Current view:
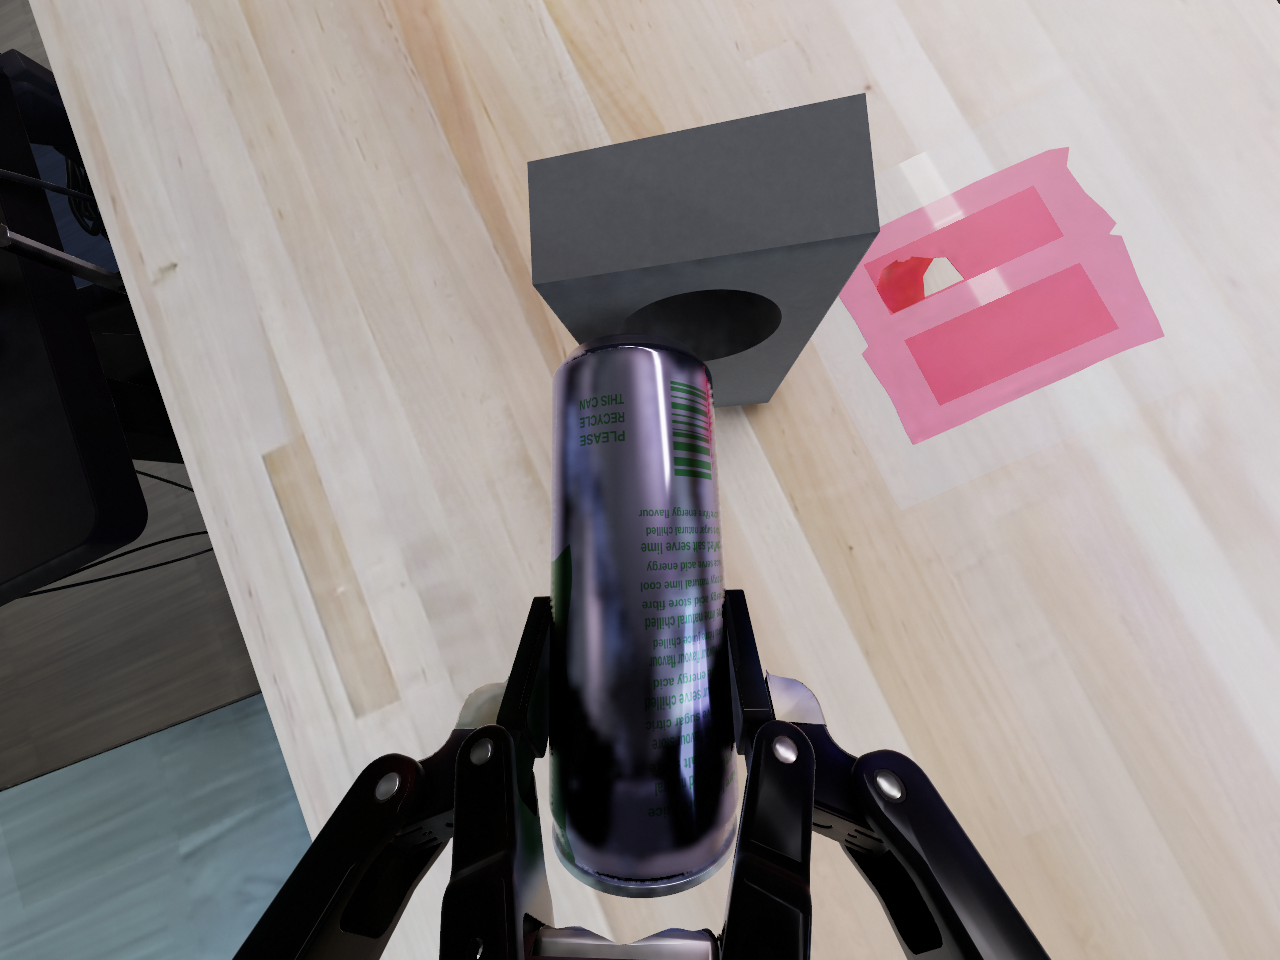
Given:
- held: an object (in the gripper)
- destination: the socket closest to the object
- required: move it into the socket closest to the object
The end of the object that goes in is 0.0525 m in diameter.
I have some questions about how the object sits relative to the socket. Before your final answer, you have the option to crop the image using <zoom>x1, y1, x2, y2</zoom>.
<zoom>470, 180, 1180, 890</zoom>
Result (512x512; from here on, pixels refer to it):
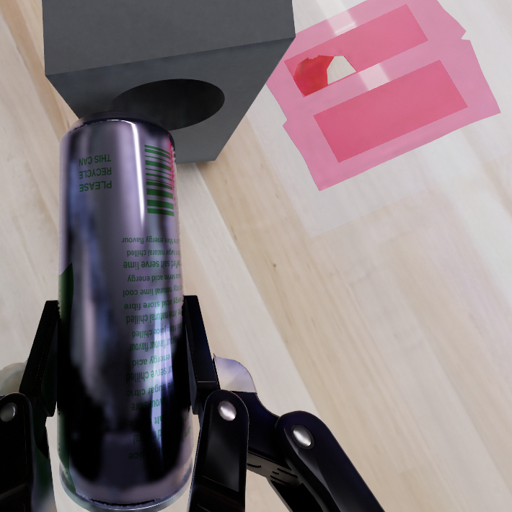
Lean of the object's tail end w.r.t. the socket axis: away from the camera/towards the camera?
towards
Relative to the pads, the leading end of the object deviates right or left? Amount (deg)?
0°
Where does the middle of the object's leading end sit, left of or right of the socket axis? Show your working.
Leading end at (116, 134), socket at (163, 110)
Gap along the axis ≈ 10.6 mm
Pushed straight in, it lands at (115, 112)
Its miss has a component of 48.4 px left
Scale that way ≈ 2.13 px/mm
Offset = 48.4 / 2.13 = 22.7 mm
Answer: left
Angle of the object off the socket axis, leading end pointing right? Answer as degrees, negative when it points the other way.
+1
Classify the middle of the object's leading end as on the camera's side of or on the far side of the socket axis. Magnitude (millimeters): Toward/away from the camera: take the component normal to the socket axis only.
3.1 mm to the camera's side
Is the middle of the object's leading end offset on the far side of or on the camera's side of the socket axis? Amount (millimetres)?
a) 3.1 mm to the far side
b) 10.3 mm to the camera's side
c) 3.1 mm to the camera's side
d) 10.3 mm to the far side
c
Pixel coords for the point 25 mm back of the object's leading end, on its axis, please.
(118, 186)
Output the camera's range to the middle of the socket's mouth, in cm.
14.4 cm
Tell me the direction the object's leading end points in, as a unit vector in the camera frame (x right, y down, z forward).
[-0.03, -0.98, 0.17]
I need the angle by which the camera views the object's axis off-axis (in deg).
64
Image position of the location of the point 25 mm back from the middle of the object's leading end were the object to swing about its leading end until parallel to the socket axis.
(119, 187)
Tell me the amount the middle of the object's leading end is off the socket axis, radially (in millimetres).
22.9
